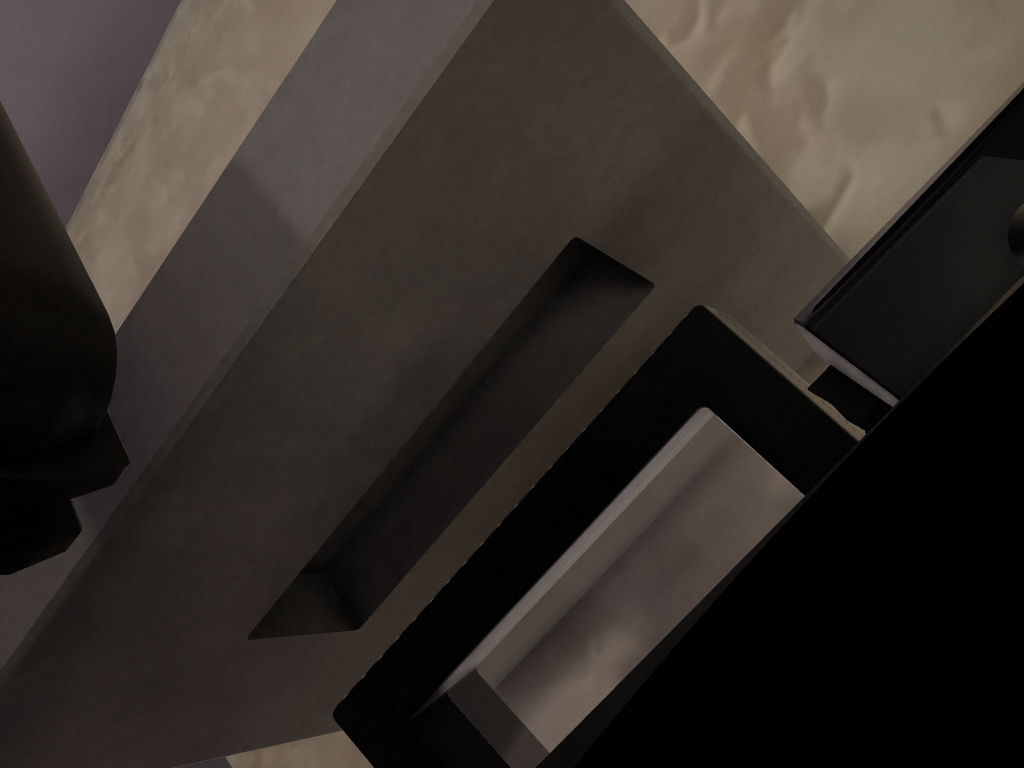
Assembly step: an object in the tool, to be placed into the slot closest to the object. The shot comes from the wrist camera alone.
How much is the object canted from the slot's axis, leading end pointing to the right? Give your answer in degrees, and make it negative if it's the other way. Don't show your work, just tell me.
-7

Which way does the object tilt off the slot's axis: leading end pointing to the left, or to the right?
Left

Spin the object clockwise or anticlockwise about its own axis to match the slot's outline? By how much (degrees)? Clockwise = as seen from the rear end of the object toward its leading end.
Anticlockwise, 1°

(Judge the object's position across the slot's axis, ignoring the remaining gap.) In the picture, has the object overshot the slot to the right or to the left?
It has overshot to the right.

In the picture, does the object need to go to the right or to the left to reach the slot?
It needs to go to the left.

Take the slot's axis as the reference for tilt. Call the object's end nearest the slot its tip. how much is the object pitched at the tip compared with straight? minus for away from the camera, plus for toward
+15°
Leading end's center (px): [527, 511]
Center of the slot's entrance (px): [449, 463]
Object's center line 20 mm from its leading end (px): [640, 626]
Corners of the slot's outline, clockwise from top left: [574, 235], [656, 284], [358, 630], [244, 640]
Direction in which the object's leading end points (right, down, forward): [-0.69, -0.68, 0.25]
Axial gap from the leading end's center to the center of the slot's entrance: 12.9 mm
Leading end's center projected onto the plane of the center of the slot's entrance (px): [474, 442]
